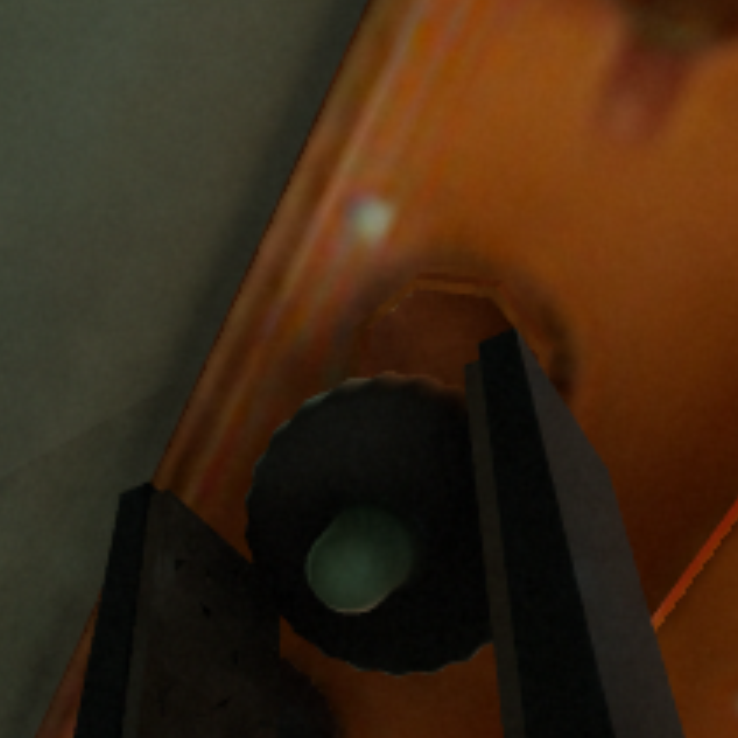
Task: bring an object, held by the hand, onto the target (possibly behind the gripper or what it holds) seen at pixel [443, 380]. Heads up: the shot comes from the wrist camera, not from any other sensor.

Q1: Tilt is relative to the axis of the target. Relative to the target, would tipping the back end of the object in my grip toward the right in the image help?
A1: Yes
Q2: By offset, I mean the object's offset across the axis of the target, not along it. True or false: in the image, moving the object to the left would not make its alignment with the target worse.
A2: True
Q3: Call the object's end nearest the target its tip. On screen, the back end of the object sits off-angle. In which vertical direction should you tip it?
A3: Down
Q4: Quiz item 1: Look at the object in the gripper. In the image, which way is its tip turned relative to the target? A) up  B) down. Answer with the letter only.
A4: B
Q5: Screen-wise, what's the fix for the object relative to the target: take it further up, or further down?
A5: Take it further up on the screen.
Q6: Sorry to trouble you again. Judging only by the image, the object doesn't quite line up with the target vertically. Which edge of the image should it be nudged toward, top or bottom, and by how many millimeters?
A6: Top, 9 mm
